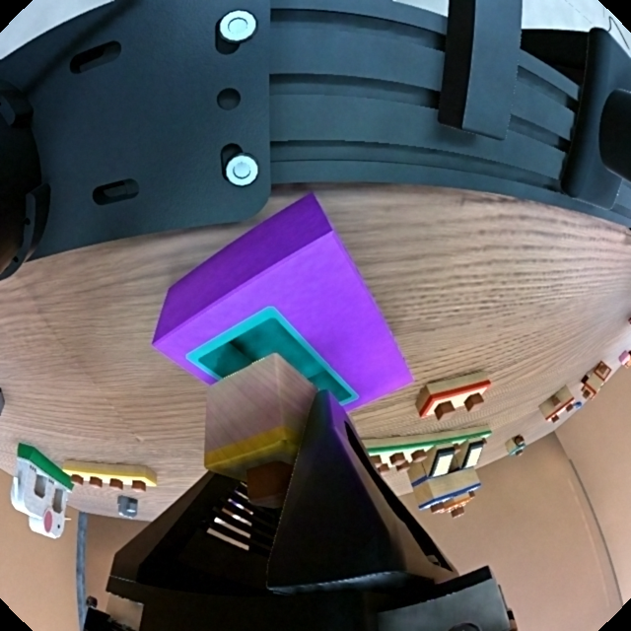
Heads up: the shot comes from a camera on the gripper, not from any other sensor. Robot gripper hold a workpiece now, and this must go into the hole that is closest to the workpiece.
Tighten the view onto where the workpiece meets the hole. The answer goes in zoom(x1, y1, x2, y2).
zoom(130, 210, 380, 460)
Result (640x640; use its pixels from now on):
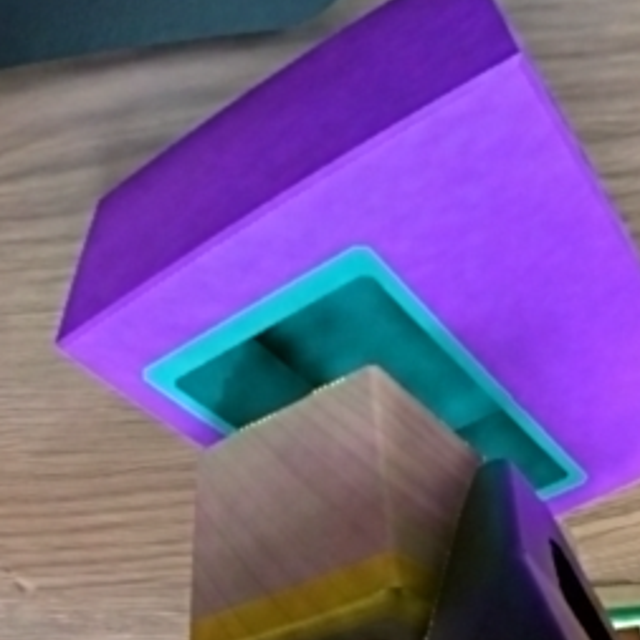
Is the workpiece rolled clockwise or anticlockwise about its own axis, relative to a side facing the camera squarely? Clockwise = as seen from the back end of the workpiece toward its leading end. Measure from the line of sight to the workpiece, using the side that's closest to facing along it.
anticlockwise
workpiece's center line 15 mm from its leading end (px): (420, 582)
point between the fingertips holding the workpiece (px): (418, 535)
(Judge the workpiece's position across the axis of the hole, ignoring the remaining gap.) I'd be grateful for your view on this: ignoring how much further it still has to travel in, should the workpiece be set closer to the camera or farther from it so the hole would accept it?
closer
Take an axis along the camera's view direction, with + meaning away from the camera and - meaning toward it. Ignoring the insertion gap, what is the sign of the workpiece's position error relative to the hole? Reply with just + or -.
+
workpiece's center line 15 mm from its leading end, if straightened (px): (421, 583)
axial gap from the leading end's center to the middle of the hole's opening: 10.3 mm
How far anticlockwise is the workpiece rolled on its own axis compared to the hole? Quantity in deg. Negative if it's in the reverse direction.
1
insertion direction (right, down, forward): [-0.18, -0.67, 0.72]
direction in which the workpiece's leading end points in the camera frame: [-0.17, -0.66, 0.73]
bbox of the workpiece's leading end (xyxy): [193, 355, 574, 585]
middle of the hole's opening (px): (395, 439)
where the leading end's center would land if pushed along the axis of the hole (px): (400, 447)
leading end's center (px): (408, 499)
